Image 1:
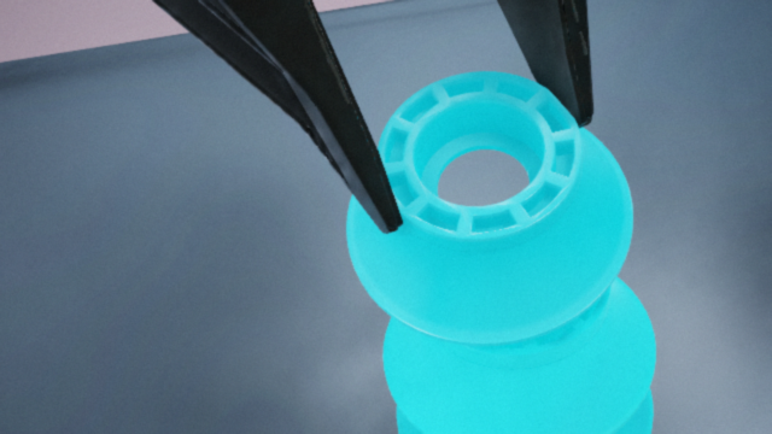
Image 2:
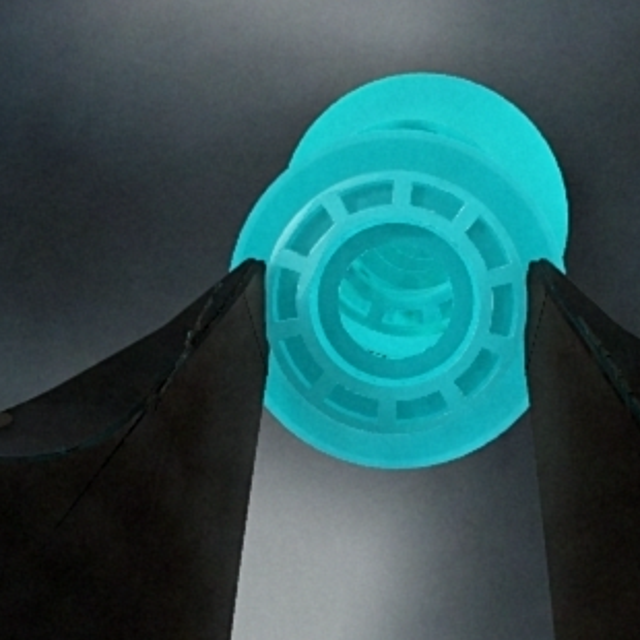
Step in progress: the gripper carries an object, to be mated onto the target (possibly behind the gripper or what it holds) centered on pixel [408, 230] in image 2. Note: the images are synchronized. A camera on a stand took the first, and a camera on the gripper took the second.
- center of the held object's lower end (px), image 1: (487, 218)
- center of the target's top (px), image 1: (513, 277)
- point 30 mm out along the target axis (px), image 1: (507, 180)
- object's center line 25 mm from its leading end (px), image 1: (478, 152)
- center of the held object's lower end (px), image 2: (396, 299)
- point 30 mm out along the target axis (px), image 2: (385, 247)
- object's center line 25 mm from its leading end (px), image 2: (394, 302)
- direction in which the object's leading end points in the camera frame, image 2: [0.02, 0.00, 1.00]
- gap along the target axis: 7.2 mm
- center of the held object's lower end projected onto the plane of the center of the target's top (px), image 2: (401, 293)
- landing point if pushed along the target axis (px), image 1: (489, 240)

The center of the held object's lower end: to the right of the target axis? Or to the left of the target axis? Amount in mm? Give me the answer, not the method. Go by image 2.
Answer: left, 1.2 mm

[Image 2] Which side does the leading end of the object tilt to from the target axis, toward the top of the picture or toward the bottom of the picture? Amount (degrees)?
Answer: down, 8°

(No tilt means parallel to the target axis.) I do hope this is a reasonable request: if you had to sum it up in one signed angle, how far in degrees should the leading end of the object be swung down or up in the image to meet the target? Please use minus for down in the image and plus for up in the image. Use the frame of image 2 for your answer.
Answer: +8°

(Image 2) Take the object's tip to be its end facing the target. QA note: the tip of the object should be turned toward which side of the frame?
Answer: Right

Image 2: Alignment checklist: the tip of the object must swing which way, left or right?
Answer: right

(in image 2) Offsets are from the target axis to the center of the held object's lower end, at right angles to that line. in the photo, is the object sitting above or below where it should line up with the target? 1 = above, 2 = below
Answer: 2

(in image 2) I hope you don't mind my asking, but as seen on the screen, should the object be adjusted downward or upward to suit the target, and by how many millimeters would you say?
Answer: Upward, 12.2 mm
